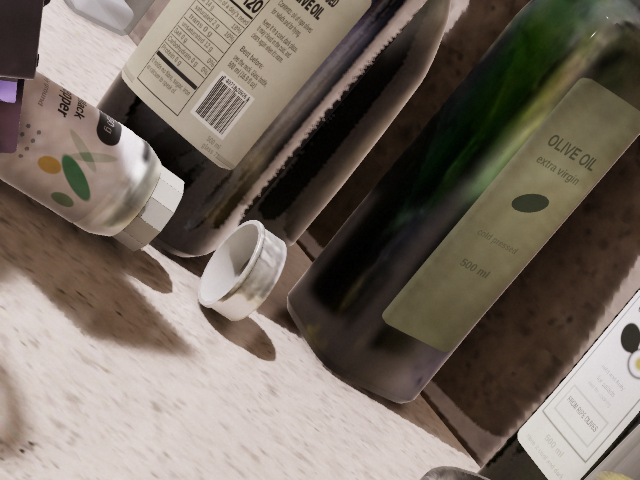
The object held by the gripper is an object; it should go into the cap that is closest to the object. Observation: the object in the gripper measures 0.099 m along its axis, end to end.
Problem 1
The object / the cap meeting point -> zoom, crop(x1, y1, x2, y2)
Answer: crop(0, 10, 390, 400)
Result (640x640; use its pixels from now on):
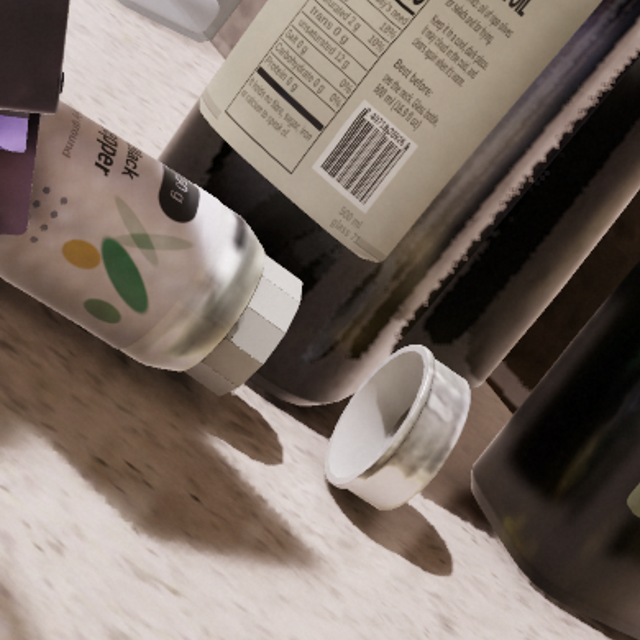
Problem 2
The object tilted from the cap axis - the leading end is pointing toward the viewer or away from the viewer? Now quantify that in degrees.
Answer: Toward, 1°
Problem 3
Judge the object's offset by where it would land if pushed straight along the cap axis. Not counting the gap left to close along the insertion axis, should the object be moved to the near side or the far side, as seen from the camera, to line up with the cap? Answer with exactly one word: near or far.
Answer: near
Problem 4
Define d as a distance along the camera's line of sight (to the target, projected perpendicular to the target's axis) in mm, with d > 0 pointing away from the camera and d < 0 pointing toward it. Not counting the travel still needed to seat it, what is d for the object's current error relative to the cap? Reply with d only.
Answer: 2.4
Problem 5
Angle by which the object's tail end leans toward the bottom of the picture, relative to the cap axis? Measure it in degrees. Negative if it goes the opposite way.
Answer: -1
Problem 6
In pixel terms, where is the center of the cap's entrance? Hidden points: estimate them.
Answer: (377, 414)
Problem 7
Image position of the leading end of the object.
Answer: (255, 335)
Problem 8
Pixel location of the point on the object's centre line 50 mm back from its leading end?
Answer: (100, 223)
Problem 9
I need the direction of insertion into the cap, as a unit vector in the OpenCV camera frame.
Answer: [0.74, 0.54, 0.40]
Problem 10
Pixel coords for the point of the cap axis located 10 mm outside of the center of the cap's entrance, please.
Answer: (347, 393)
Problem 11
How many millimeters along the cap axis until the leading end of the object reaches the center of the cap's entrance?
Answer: 38.5 mm
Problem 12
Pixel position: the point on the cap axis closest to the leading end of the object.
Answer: (261, 333)
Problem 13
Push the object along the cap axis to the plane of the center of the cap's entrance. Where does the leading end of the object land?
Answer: (371, 416)
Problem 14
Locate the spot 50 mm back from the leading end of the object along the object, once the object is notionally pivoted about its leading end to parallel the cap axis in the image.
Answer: (100, 226)
